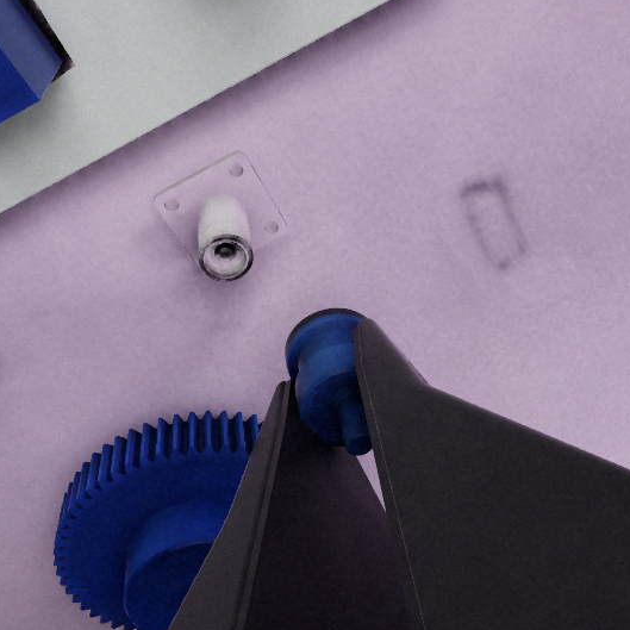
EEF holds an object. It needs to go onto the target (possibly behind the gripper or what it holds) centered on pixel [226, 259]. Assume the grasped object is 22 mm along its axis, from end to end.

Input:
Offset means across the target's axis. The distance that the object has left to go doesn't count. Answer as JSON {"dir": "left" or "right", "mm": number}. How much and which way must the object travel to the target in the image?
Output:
{"dir": "left", "mm": 13.3}
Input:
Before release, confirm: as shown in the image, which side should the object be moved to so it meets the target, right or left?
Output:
Left
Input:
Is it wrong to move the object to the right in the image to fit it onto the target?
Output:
Yes
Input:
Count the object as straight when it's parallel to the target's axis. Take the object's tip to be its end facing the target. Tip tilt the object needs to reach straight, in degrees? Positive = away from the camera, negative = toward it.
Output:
-3.0°
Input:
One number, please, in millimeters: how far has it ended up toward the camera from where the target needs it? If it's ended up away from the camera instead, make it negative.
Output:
-11.2 mm
